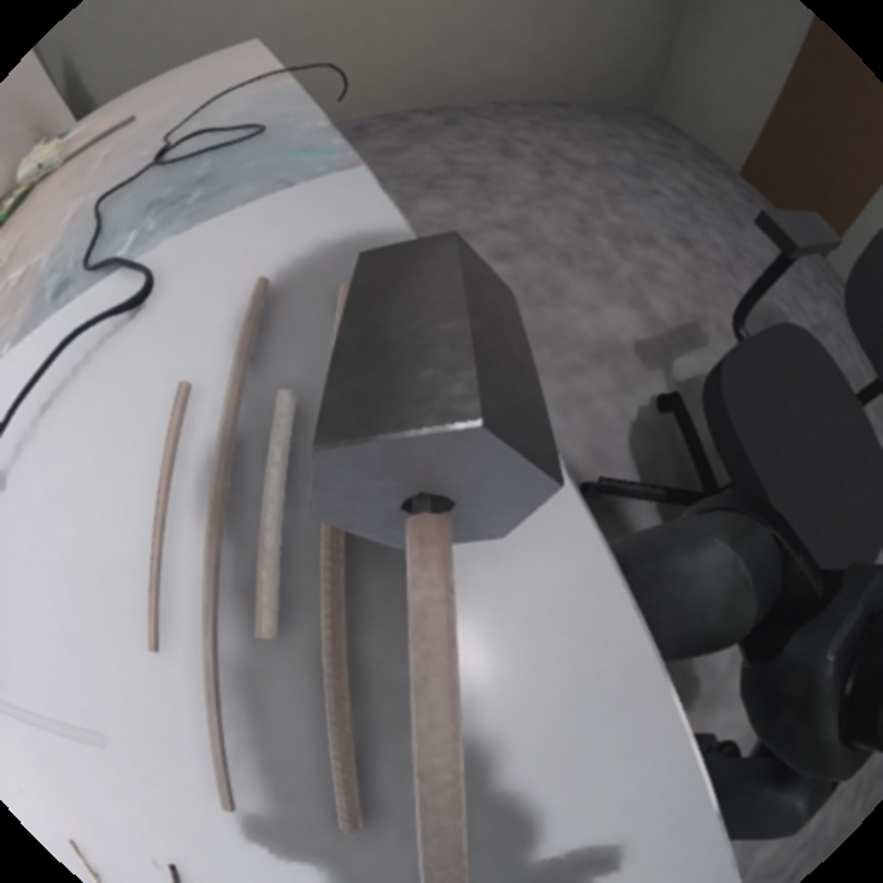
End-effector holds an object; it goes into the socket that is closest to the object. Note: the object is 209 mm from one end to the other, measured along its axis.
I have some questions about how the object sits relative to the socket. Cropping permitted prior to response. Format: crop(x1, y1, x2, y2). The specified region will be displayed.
crop(310, 440, 510, 640)
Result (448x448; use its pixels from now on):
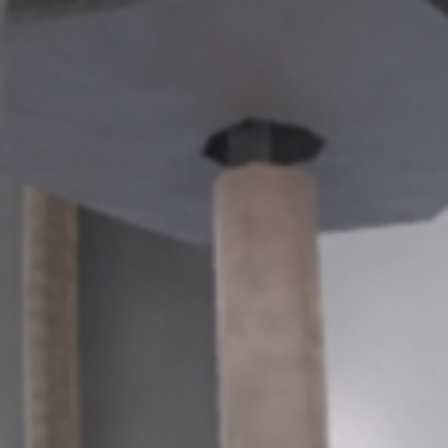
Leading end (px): (261, 178)
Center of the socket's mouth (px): (264, 147)
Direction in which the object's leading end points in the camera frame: [-0.04, -0.87, 0.49]
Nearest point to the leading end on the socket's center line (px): (265, 175)
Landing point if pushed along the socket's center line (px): (261, 150)
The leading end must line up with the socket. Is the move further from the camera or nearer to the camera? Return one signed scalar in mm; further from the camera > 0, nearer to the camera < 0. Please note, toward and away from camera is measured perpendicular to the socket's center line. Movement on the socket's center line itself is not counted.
-0.6
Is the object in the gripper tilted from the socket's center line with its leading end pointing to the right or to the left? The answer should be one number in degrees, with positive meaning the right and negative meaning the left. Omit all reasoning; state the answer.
-1
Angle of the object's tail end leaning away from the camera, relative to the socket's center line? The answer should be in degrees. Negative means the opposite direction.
+6
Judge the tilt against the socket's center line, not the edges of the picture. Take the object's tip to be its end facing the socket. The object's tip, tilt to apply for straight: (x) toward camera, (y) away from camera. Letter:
y
